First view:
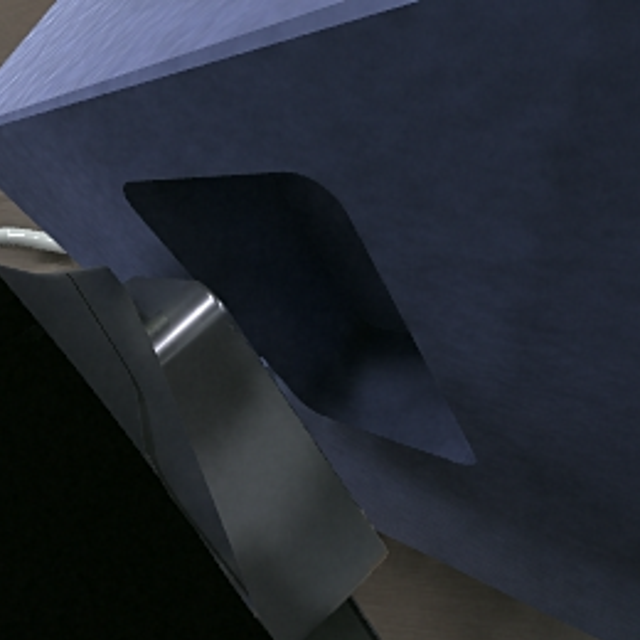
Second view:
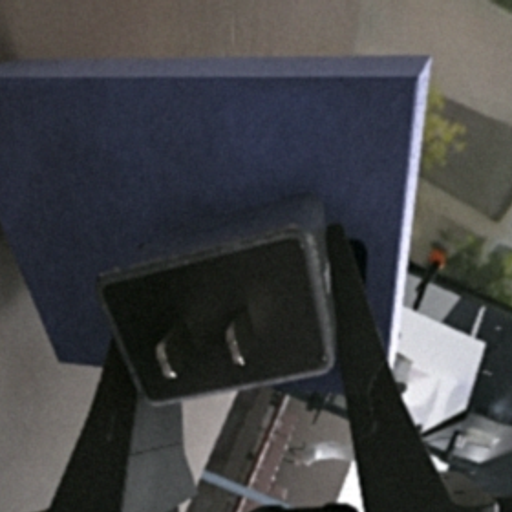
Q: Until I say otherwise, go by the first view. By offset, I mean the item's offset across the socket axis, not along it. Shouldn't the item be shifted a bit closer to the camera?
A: Yes

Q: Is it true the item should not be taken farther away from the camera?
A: Yes

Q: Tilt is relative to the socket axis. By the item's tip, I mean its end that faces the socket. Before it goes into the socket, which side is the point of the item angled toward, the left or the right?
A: It's angled toward the right.
